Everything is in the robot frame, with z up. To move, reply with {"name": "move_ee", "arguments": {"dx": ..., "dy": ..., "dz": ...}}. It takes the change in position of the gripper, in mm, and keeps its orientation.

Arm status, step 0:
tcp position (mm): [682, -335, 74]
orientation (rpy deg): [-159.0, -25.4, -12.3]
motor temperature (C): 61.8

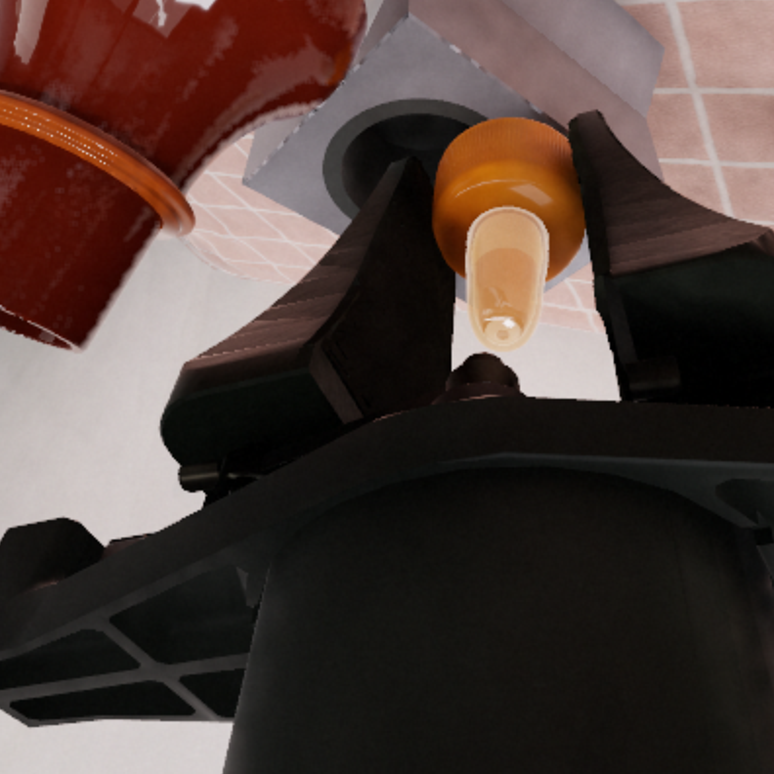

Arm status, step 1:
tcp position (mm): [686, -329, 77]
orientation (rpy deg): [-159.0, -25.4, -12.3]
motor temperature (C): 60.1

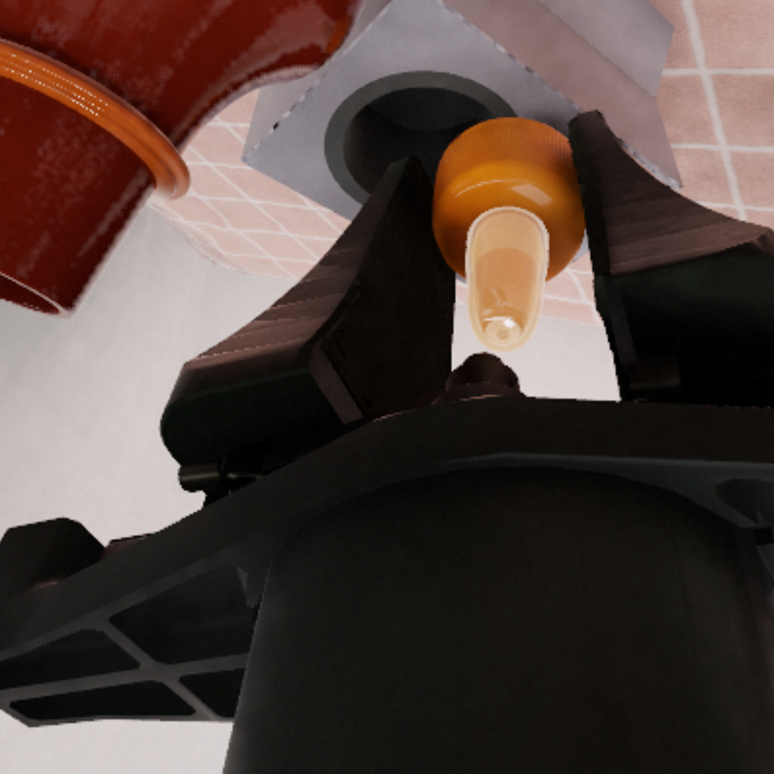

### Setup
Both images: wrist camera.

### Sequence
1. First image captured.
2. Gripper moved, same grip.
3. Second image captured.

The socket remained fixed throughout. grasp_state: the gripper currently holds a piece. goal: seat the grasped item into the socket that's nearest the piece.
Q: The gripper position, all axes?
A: [686, -329, 77]

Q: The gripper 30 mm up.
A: {"name": "move_ee", "arguments": {"dx": 0, "dy": 0, "dz": 30}}

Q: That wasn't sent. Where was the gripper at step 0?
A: [682, -335, 74]
